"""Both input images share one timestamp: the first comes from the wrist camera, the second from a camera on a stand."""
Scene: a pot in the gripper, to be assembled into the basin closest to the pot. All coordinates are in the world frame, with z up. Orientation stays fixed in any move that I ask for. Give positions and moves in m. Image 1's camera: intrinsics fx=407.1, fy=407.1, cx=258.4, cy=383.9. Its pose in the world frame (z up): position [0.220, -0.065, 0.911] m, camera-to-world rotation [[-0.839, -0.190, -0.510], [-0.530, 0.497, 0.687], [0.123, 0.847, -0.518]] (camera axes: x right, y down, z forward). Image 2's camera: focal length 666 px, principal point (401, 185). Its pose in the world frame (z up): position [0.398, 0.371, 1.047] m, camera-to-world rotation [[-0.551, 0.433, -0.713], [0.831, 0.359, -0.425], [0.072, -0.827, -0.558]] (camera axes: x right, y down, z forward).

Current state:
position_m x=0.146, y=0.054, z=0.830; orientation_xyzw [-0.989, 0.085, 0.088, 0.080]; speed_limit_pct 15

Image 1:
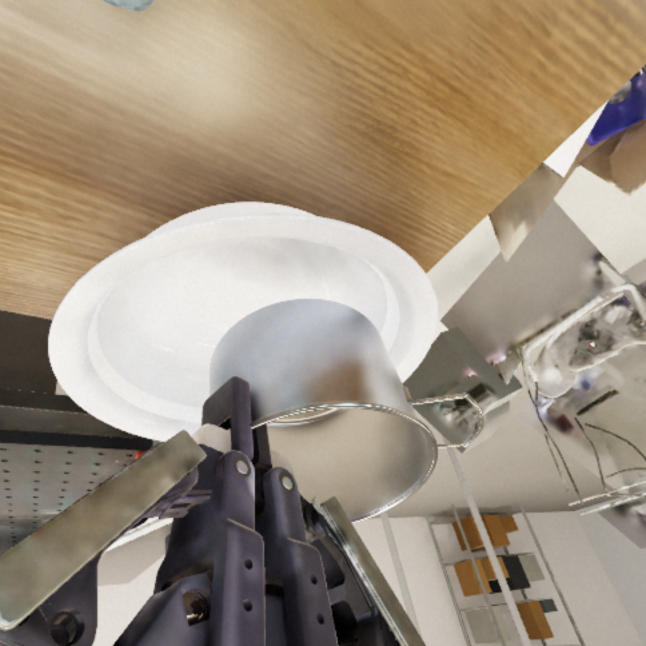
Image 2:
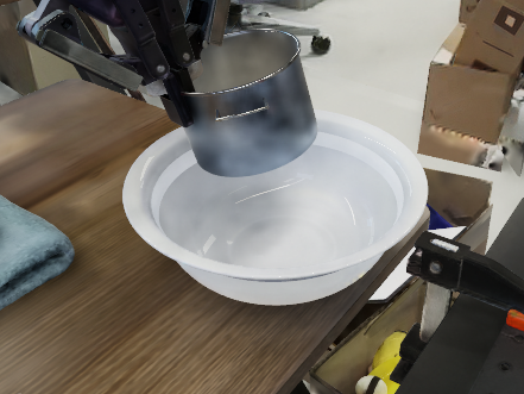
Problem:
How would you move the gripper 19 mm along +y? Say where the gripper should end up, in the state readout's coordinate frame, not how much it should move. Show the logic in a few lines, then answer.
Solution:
Now at x=0.146, y=0.054, z=0.830
Move by x=0.000, y=0.019, z=0.000
x: 0.146 + 0.000 = 0.146
y: 0.054 + 0.019 = 0.073
z: 0.830 + 0.000 = 0.830
Final answer: x=0.146, y=0.073, z=0.830
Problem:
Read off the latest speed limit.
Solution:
15%
